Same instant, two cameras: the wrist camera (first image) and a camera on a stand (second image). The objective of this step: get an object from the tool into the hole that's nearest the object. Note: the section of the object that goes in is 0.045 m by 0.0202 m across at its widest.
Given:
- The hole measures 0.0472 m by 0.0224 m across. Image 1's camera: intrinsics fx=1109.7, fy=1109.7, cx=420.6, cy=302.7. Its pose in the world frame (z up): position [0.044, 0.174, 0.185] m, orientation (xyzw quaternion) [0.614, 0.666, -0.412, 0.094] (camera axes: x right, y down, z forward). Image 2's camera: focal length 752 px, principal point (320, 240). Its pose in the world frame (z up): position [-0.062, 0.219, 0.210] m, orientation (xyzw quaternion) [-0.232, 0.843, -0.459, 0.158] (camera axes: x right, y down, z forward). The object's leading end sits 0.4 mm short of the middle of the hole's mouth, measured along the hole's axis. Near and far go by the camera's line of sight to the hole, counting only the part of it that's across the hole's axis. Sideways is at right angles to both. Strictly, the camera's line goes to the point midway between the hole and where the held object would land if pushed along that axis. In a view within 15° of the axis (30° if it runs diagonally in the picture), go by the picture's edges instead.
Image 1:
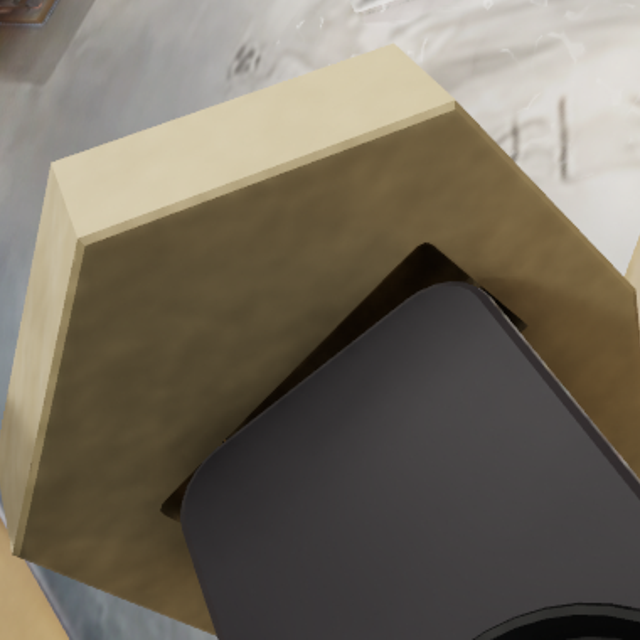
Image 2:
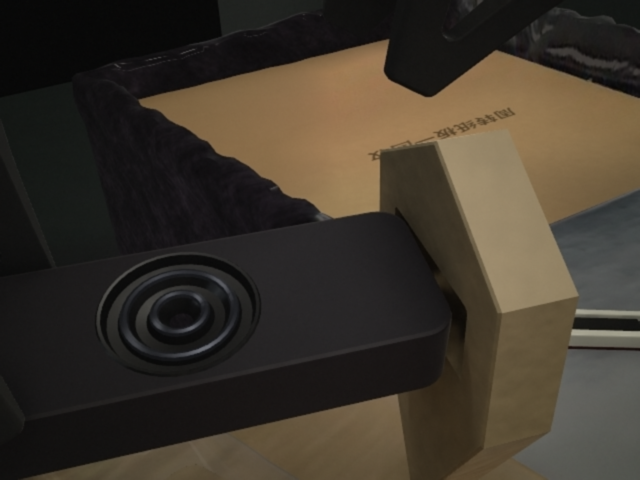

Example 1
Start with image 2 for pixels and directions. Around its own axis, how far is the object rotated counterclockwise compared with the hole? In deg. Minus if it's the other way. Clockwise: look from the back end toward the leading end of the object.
-8
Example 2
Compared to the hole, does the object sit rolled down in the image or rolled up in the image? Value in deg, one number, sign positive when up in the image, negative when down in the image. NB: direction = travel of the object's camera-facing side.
-8
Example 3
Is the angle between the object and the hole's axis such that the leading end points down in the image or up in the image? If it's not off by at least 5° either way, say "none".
none
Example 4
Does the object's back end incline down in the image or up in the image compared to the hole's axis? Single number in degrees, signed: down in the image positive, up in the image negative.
-1
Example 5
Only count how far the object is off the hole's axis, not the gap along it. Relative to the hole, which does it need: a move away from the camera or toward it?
away
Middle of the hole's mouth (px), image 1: (346, 415)
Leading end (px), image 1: (352, 411)
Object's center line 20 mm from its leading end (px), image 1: (412, 520)
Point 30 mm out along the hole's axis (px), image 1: (446, 588)
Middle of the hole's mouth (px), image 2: (425, 287)
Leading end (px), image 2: (425, 288)
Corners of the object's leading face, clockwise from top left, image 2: (405, 213), (459, 316), (448, 369), (398, 265)
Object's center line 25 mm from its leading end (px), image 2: (332, 306)
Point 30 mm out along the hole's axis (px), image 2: (314, 310)
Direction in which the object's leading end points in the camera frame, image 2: [0.97, -0.16, 0.20]
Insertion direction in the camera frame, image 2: [0.96, -0.19, 0.20]
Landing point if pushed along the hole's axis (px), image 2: (427, 288)
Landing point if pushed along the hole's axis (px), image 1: (350, 409)
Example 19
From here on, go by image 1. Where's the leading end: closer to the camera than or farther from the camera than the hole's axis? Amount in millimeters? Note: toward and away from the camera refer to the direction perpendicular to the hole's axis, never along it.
0.6 mm closer
